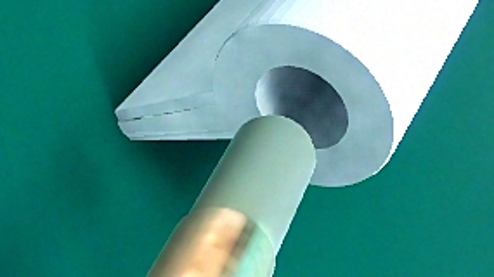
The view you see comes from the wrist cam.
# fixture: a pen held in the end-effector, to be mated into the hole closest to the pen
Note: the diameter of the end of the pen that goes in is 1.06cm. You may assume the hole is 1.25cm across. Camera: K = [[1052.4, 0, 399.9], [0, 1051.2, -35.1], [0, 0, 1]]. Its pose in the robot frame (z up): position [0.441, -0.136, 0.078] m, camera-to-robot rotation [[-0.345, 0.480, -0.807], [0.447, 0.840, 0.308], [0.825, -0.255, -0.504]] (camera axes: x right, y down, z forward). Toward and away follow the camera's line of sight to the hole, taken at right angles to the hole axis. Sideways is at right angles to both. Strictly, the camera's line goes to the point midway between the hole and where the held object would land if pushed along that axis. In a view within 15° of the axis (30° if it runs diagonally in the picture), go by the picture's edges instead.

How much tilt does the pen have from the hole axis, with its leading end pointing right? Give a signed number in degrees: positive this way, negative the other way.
-5.2

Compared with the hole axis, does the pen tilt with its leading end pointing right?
No

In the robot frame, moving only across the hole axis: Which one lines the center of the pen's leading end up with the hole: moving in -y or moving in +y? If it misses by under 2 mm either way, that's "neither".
neither

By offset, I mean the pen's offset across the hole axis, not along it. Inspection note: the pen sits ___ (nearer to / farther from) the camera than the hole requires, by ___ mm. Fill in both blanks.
Nearer to, 3.5 mm

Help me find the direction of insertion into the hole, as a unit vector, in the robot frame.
[-1.00, 0.00, 0.00]

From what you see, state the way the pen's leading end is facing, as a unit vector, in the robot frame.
[-0.98, 0.01, -0.18]

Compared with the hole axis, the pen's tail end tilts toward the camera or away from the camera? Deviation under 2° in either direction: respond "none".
Toward

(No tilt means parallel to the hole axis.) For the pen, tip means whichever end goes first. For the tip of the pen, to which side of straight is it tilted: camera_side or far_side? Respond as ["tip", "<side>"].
["tip", "far_side"]

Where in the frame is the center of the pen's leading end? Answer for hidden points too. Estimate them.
(278, 145)

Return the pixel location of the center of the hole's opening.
(301, 108)

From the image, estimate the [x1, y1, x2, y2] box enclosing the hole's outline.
[255, 65, 348, 149]

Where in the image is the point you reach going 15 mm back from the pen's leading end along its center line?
(234, 230)

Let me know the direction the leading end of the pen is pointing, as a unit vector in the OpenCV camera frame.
[0.19, -0.42, 0.89]

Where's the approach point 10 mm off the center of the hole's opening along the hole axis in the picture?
(265, 159)

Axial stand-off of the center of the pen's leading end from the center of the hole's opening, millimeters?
10.4 mm

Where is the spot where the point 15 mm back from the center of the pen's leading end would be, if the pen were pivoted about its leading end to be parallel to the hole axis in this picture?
(213, 236)

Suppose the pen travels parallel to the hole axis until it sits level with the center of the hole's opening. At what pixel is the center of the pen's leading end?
(315, 93)
